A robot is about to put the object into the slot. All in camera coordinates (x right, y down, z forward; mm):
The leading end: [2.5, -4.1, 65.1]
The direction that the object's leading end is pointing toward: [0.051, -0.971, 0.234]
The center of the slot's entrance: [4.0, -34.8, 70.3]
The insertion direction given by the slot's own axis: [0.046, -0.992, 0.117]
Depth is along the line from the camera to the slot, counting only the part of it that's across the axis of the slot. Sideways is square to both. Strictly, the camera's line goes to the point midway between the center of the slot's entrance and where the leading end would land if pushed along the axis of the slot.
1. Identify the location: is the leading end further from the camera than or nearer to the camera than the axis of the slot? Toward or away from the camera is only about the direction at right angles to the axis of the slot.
Nearer
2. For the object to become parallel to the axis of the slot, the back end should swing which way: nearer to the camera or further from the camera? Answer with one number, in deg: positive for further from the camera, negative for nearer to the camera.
+7
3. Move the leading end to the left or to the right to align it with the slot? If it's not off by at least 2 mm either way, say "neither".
neither
